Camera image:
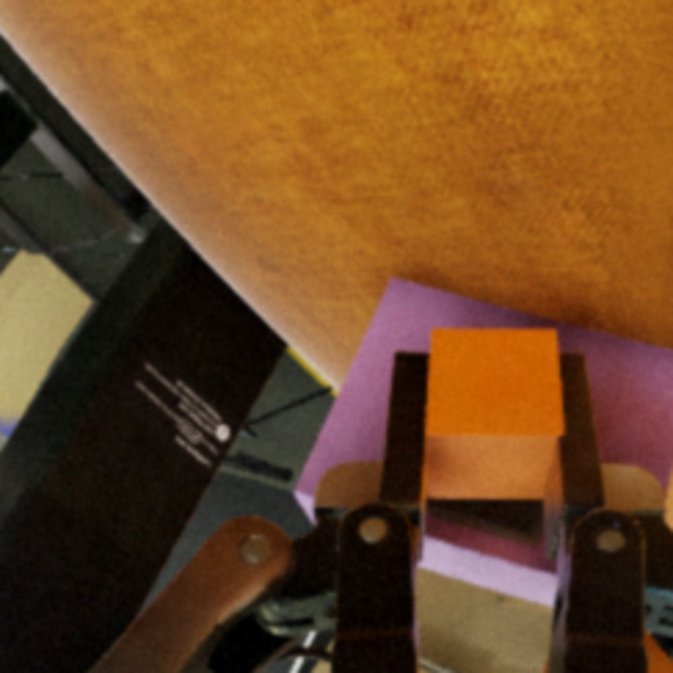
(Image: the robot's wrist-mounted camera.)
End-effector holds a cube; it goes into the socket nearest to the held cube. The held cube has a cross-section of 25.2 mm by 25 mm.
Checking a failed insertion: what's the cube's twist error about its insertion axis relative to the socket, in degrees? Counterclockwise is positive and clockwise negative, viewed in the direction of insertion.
17.2°
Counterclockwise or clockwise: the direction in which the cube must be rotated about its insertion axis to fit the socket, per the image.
clockwise
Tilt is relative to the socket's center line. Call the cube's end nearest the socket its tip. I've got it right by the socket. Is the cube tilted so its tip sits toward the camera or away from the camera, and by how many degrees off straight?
Tip toward the camera, 9.5°
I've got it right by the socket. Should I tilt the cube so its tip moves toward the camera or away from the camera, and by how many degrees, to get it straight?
Tip away from the camera, 9.5°
